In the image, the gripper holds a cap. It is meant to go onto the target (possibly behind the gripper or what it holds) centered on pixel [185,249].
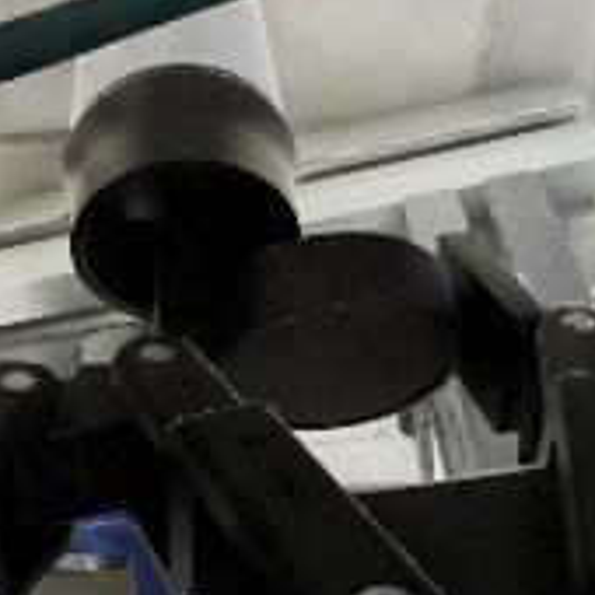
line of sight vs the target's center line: 45.2°
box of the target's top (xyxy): [69, 160, 301, 324]
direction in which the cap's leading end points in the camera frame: [-0.02, -0.76, 0.65]

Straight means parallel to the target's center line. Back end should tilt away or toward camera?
toward

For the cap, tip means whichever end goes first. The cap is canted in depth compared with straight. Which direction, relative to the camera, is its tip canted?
Toward the camera
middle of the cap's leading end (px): [325, 307]
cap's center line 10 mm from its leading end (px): [333, 356]
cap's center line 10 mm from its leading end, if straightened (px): [334, 351]
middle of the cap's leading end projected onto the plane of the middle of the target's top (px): [320, 282]

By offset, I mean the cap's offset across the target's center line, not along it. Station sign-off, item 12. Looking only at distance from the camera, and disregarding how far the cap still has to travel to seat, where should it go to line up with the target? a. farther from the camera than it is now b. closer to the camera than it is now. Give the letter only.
b
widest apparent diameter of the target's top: 232 px
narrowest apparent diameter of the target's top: 164 px
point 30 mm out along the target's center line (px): [196, 390]
